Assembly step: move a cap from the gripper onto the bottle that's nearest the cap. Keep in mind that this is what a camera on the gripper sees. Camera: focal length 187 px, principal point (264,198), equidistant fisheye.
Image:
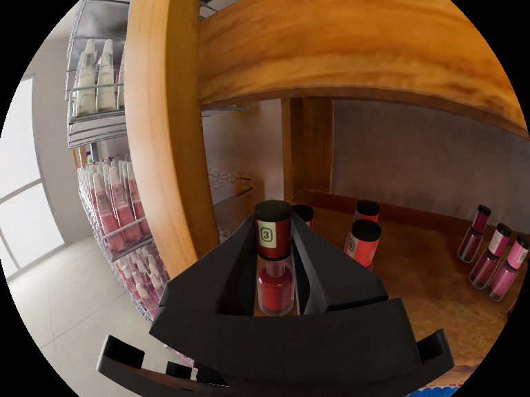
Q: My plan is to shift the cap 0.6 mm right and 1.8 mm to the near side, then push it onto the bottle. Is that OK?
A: No. That move goes the wrong way. Swing the cap's upper end 4.6° to the near side, pivoting on its leading end. Shift the cap 0.6 mm right and 1.8 mm to the far side. Then guide it straight on.
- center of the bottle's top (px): (275,259)
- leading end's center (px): (274,251)
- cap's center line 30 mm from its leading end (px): (272,208)
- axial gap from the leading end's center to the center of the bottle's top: 8.7 mm
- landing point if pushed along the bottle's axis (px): (274,261)
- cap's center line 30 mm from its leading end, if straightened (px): (273,210)
